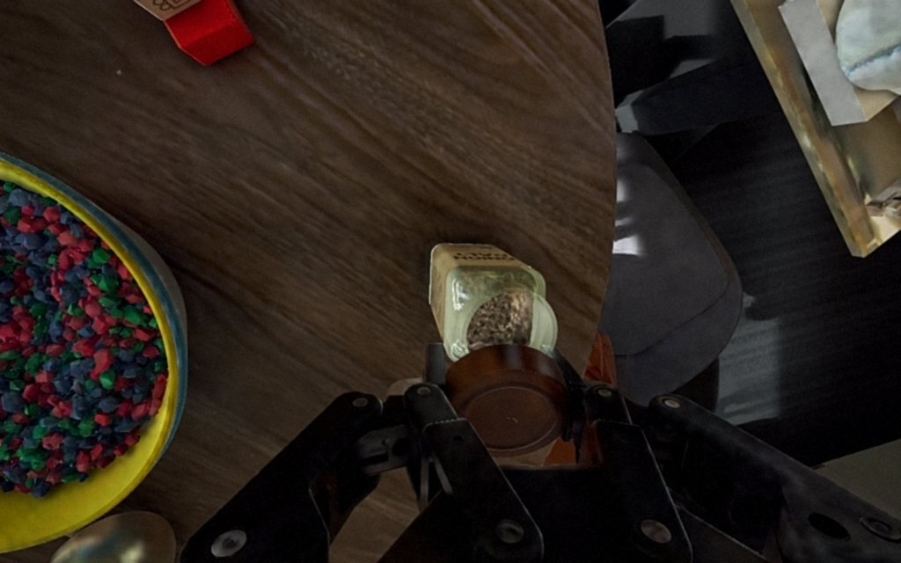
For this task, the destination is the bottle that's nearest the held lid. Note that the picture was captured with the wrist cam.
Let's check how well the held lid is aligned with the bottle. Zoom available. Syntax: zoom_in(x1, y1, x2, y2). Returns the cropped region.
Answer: zoom_in(370, 210, 660, 500)
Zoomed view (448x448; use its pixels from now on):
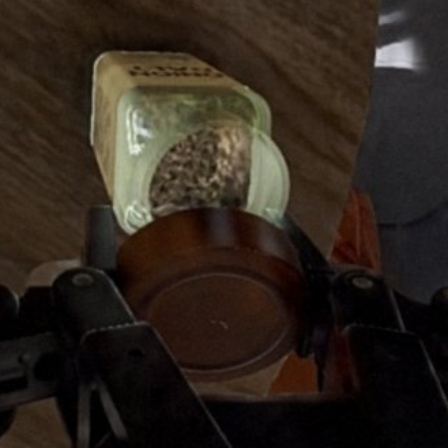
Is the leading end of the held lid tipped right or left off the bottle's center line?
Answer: right
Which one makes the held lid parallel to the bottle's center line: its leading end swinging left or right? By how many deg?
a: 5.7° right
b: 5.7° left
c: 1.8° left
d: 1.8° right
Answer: b
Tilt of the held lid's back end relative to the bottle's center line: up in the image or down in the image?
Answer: down
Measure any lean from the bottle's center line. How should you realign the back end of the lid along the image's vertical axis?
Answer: Tilt it up
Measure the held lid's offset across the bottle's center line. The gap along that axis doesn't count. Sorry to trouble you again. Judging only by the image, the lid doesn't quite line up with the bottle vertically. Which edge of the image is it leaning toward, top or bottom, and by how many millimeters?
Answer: Bottom, 16 mm
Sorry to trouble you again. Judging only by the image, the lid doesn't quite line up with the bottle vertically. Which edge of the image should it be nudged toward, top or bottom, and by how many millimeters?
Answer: Top, 16 mm
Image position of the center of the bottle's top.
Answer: (216, 193)
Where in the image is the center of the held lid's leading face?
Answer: (203, 280)
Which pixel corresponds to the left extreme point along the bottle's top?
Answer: (139, 197)
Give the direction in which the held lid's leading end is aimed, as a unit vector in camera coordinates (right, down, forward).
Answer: [-0.04, -0.53, 0.85]
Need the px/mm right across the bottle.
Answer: 3.9
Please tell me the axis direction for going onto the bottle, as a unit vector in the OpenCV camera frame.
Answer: [-0.14, -0.23, 0.96]
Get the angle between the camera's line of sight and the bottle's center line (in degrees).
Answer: 27.0
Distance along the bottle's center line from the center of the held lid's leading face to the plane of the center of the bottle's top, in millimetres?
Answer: 14 mm
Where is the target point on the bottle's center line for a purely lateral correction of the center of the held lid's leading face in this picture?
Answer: (233, 215)
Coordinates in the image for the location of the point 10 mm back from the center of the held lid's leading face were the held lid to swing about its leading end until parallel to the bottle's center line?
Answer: (216, 302)
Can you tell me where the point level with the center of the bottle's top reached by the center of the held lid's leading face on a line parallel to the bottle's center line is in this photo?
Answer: (189, 253)
